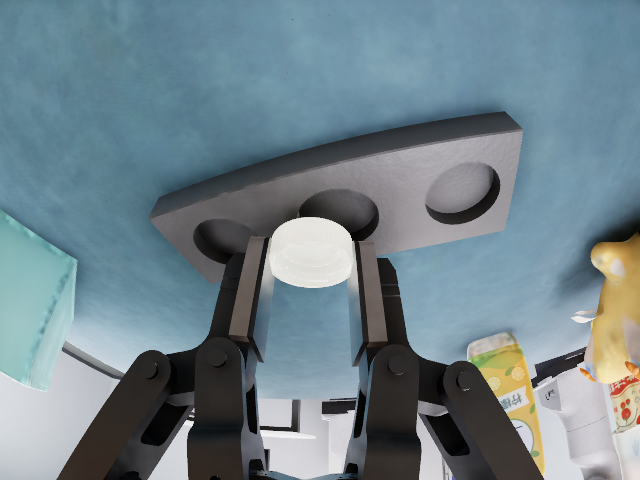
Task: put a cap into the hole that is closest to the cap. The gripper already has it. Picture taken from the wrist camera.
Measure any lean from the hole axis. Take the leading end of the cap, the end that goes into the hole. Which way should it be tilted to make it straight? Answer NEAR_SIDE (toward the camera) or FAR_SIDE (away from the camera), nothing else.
FAR_SIDE
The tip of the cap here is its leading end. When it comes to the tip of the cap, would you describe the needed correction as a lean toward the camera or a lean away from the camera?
Away
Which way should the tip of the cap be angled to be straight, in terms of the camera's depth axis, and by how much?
Away from the camera, 4°
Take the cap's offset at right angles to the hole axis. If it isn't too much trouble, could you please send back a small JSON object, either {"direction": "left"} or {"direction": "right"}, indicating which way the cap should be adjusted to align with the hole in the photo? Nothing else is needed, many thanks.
{"direction": "right"}
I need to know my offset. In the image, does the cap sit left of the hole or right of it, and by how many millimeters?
Left of it, 9.6 mm
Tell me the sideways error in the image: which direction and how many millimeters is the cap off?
Left, 9.6 mm
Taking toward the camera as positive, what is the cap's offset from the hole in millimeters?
-4.5 mm
